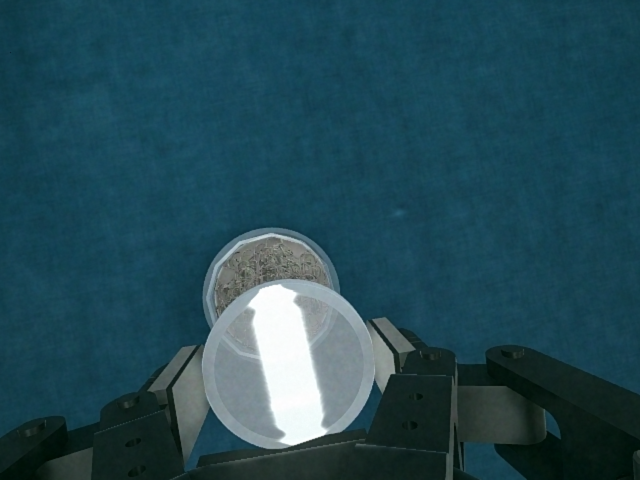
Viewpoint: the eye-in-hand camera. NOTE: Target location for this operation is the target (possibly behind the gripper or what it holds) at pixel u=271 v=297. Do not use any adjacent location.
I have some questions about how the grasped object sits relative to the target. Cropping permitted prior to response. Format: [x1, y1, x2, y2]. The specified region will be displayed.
[110, 120, 470, 480]
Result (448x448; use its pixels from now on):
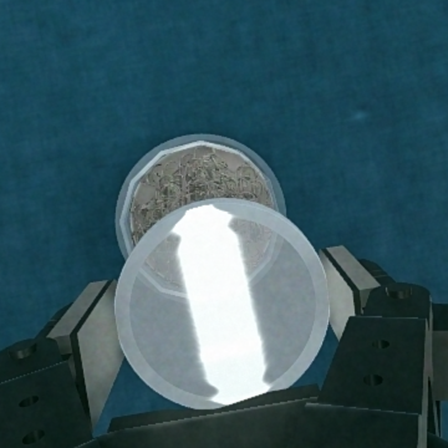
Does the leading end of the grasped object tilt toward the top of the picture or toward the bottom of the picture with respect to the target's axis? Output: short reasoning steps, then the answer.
Leading end at (224, 299)
10 mm back along its center line: (224, 313)
If it were straight, that would be at (223, 310)
The difference has a component of 3.8 px toward the bottom of the picture
At about 3.72 px/mm, that's 3.8 / 3.72 = 1.0 mm
Its back end leans asin(1.0 / 10) = 6° that way, so its leading end points toward the top of the picture
Answer: up
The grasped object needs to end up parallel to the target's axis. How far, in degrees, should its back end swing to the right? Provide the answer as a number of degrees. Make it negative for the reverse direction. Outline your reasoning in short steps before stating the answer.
Leading end at (224, 299)
10 mm back along its center line: (224, 313)
If it were straight, that would be at (223, 310)
The difference has a component of 0.5 px to the right
At about 3.7 px/mm, that's 0.5 / 3.7 = 0.1 mm
Its back end leans asin(0.1 / 10) = 1° that way, so its leading end points to the left
Answer: -1
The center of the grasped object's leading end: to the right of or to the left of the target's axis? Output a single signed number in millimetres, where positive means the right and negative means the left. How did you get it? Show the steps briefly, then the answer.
Leading end at (224, 299), target at (201, 220)
Gap along the axis ≈ 20.5 mm
Pushed straight on, it lands at (224, 281)
Its miss has a component of 23.2 px to the right
Scale that way ≈ 3.0 px/mm
Offset = 23.2 / 3.0 = 7.7 mm
Answer: 7.7
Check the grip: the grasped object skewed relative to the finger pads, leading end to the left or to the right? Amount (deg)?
0 degrees
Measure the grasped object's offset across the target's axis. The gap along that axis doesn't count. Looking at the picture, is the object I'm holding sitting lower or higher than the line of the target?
lower
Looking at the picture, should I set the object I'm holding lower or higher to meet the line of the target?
higher
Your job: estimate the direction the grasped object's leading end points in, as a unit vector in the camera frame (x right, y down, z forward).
[-0.09, -0.08, 0.99]
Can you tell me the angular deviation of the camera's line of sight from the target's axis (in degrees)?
8
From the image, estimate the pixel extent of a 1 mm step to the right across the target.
3.0
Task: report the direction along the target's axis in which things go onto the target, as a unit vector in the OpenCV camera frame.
[-0.07, 0.03, 1.00]
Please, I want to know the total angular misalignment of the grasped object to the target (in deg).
6
